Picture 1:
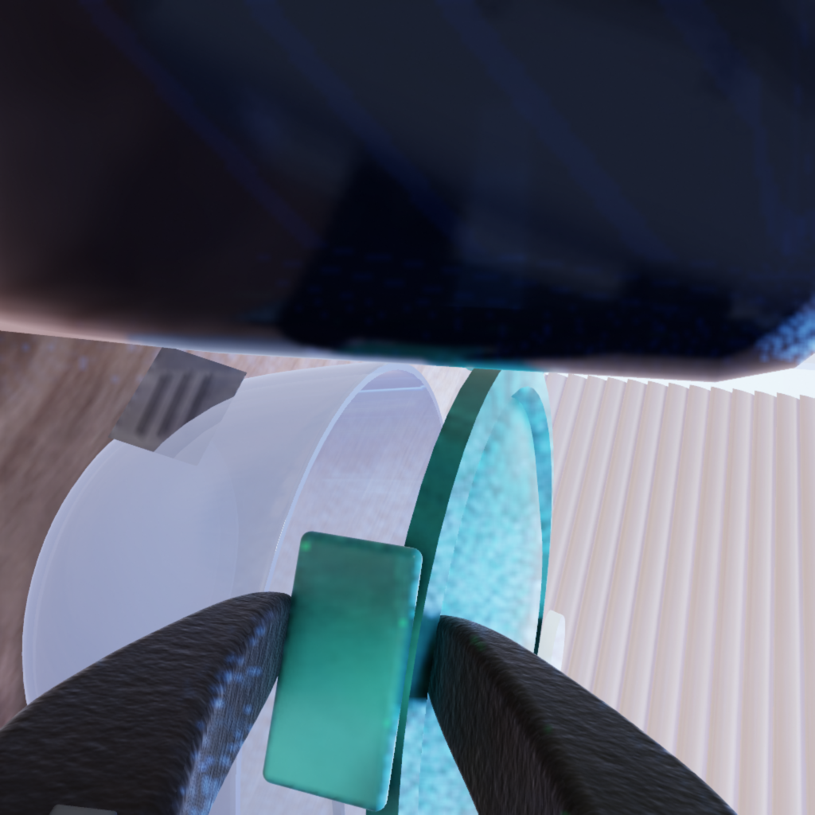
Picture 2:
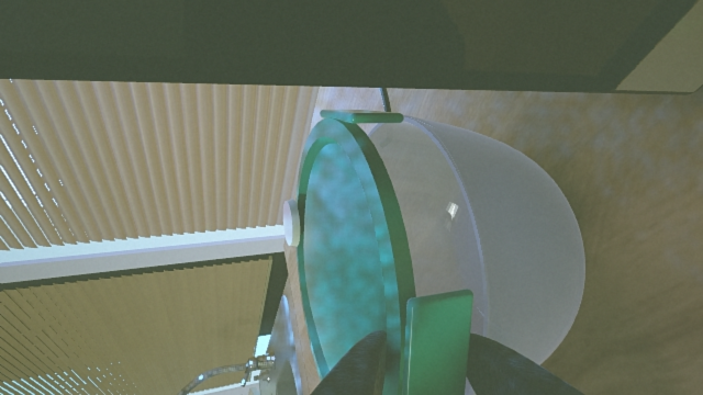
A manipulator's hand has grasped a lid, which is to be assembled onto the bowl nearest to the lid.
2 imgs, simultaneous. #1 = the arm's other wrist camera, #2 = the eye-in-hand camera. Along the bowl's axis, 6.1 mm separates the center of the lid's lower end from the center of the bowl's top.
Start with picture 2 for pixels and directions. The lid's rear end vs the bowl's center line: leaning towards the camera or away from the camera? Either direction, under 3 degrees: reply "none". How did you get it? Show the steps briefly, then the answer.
If it were straight, the lid would be seen about 68° from end-on
It's seen about 67° from end-on
Its rear end leans 68 - 67 = 1° towards the camera, so its leading end points away from the camera
Answer: none
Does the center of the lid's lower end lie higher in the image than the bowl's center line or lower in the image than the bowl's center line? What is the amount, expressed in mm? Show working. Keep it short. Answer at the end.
Leading end at (377, 267), bowl at (394, 263)
Gap along the axis ≈ 6.1 mm
Pushed straight on, it lands at (388, 265)
Its miss has a component of 1.7 px down in the image
Scale that way ≈ 2.1 px/mm
Offset = 1.7 / 2.1 = 0.8 mm
Answer: Lower, 0.8 mm
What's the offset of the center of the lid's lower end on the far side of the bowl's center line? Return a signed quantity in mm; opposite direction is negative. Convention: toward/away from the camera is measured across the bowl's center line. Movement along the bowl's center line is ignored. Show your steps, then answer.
Picture 2: leading end at (377, 267), bowl at (394, 263)
Picture 1: leading end at (406, 623), bowl at (373, 635)
Let g be the gap along the axis, d the offset away from picture 2's camera, and s the offset downward in picture 2
s ≈ 0.8 mm
In picture 2 it looks 8.5 mm out along the axis: 0.91 g + 0.41 d = 8.5
In picture 1 it looks -4.6 mm across the axis (down is positive): -0.55 d - 0.84 s = -4.6
Solving: g = 6.1 mm, d = 7.1 mm
Answer: 7.1
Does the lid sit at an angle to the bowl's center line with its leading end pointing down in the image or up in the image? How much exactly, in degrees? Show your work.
Leading end at (377, 267)
30 mm back along its center line: (318, 275)
If it were straight, that would be at (317, 274)
The difference has a component of 0.5 px down in the image
At about 2.2 px/mm, that's 0.5 / 2.2 = 0.2 mm
Its rear end leans asin(0.2 / 30) = 0° that way
Answer: 0 degrees
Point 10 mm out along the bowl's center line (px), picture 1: (411, 643)
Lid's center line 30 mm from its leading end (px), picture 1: (521, 645)
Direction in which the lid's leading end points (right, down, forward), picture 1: [-0.94, -0.11, 0.32]
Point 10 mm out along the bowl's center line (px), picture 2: (375, 265)
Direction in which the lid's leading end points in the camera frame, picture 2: [0.94, -0.07, 0.34]
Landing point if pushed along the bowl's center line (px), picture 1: (383, 618)
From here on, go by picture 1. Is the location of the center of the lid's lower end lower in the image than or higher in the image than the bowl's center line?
Higher
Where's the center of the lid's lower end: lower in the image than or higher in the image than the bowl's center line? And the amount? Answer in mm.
Higher, 4.5 mm
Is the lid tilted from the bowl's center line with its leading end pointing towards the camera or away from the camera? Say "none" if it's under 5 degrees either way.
none
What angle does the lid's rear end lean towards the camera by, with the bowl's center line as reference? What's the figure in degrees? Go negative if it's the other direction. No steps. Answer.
1
